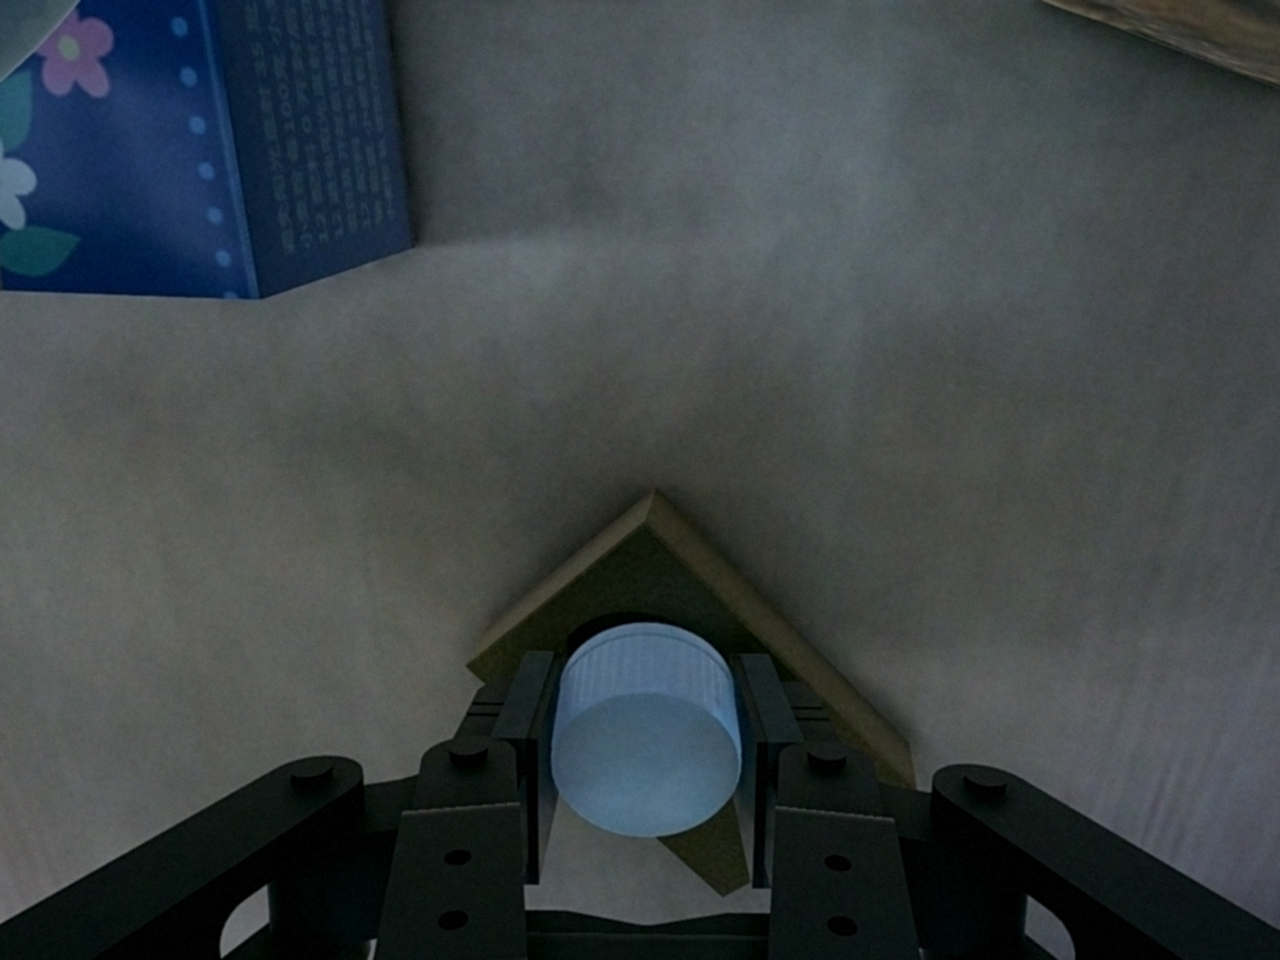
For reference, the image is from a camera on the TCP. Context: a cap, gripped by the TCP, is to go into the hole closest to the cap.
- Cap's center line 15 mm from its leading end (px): [645, 756]

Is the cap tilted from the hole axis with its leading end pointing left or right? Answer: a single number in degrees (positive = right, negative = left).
-8.1

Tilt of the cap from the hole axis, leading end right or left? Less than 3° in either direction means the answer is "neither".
Left
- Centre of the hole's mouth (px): [638, 684]

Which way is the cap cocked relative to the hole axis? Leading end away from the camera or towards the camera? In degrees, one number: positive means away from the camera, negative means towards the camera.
1.7

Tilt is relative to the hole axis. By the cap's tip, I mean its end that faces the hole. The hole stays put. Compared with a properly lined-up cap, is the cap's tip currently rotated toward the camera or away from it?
The tip is rotated 1.7° away from the camera.
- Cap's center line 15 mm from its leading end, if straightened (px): [632, 755]

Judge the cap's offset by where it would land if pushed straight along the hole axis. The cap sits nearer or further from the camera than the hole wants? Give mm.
Nearer, 7.7 mm.

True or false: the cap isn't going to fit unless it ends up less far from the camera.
False
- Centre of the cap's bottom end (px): [646, 695]

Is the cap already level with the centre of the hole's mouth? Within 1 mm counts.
No
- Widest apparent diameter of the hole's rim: 171 px
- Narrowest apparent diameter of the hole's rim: 136 px
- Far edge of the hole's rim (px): [622, 747]
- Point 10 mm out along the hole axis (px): [629, 718]
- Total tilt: 8.3°
